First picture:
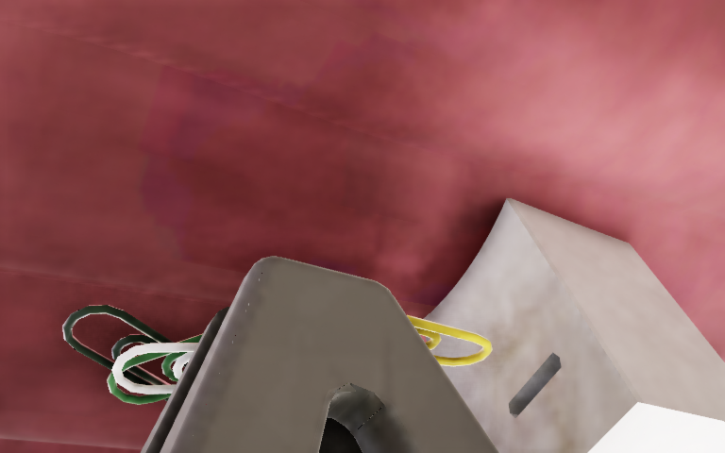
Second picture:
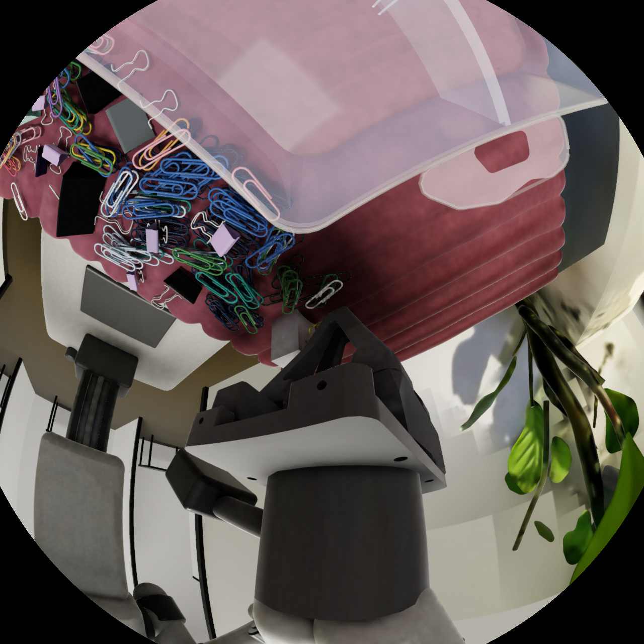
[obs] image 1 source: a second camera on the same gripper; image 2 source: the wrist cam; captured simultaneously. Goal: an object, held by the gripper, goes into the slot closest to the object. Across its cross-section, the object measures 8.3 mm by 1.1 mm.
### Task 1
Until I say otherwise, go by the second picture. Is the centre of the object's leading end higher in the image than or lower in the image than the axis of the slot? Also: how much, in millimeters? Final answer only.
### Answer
Higher, 6.5 mm
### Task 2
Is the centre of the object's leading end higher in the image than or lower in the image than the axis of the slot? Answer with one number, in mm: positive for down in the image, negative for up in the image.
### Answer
-6.5
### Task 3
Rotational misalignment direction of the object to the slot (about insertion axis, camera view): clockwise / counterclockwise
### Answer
clockwise
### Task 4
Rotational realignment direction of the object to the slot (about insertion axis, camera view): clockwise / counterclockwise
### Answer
counterclockwise
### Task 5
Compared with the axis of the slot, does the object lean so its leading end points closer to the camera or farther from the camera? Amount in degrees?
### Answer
Closer, 0.7°
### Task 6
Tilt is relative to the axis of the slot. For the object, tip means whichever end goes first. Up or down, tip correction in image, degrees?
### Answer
Up 1.7°
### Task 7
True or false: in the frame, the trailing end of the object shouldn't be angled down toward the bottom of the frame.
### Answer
False
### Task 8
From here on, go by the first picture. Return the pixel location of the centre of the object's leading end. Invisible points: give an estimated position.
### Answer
(485, 356)
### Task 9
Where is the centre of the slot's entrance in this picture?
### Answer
(534, 385)
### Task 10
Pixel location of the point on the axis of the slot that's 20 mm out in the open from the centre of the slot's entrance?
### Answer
(380, 352)
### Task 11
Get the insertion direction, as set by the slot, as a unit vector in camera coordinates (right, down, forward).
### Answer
[0.85, 0.26, 0.46]
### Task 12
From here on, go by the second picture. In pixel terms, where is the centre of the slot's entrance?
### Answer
(309, 344)
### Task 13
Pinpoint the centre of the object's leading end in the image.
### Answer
(309, 333)
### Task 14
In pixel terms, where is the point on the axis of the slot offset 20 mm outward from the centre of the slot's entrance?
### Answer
(335, 332)
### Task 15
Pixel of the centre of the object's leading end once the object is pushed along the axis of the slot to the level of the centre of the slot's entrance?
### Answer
(306, 334)
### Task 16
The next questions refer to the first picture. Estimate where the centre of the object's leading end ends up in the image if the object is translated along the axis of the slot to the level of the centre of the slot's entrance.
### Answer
(499, 360)
